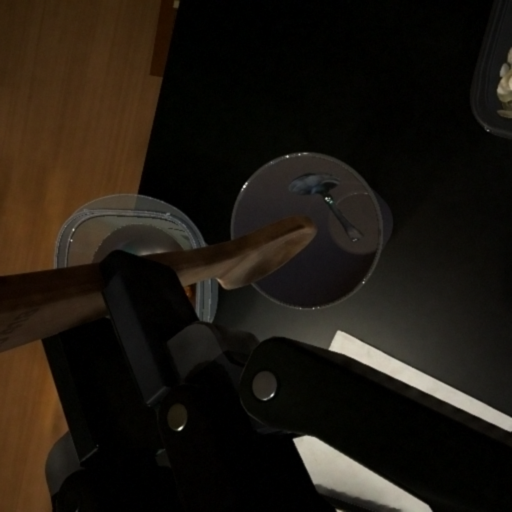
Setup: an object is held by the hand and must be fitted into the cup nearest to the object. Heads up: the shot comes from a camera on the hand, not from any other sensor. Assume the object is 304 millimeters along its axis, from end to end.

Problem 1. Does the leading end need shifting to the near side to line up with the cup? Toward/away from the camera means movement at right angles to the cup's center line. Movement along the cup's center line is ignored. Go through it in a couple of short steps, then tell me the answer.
Leading end at [292, 249], cup at [302, 231]
Gap along the axis ≈ 47.1 mm
Pushed straight in, it lands at [316, 243]
Its miss has a component of 11.8 px to the near side
Scale that way ≈ 1.57 px/mm
Offset = 11.8 / 1.57 = 7.5 mm
Answer: No
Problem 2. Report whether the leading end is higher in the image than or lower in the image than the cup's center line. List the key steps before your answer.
Leading end at [292, 249], cup at [302, 231]
Gap along the axis ≈ 47.1 mm
Pushed straight in, it lands at [316, 243]
Its miss has a component of 14.0 px toward the bottom of the picture
Scale that way ≈ 1.63 px/mm
Offset = 14.0 / 1.63 = 8.6 mm
Answer: Lower
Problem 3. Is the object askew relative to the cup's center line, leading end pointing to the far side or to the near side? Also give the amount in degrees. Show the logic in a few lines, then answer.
If it were straight, the object would be seen about 19° from end-on
It's seen about 15° from end-on
Its tail end leans 19 - 15 = 4° to the near side, so its leading end points to the far side
Answer: 4° to the far side
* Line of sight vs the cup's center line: 17°
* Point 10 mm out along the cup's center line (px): [297, 232]
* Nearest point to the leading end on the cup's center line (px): [276, 236]
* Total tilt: 4°
